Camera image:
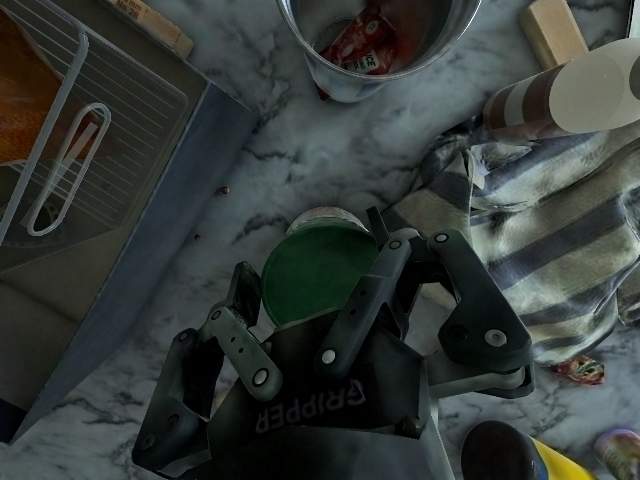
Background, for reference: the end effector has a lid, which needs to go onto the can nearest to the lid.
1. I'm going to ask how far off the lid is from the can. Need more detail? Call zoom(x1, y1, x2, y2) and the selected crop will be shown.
zoom(210, 140, 460, 390)
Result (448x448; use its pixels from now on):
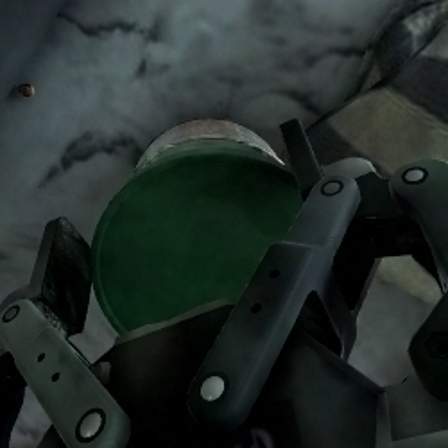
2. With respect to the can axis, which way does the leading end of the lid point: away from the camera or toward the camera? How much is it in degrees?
toward, 7°
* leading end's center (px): (217, 265)
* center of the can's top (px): (212, 236)
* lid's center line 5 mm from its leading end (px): (216, 272)
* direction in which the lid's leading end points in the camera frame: [0.06, -0.36, 0.93]
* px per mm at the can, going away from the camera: 2.2
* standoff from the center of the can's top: 29.5 mm
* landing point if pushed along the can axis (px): (214, 238)
